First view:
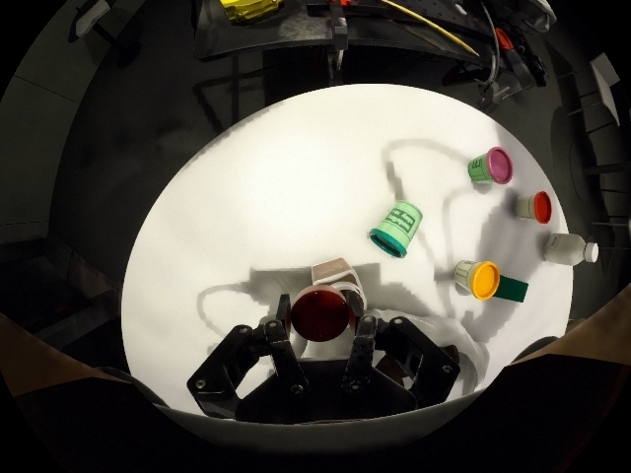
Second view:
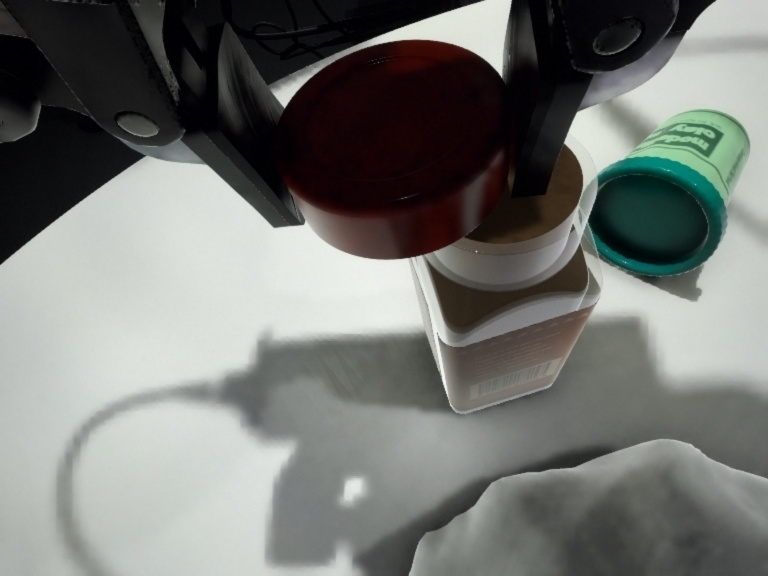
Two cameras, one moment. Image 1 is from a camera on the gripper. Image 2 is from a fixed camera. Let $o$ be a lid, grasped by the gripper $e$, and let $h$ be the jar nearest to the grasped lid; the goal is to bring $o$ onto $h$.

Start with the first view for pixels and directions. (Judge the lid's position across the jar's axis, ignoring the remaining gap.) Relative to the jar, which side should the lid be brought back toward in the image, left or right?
Right
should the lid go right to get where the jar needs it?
yes
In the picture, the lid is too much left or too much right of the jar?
Too much left
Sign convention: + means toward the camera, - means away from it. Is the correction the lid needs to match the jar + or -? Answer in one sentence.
The correction is -.
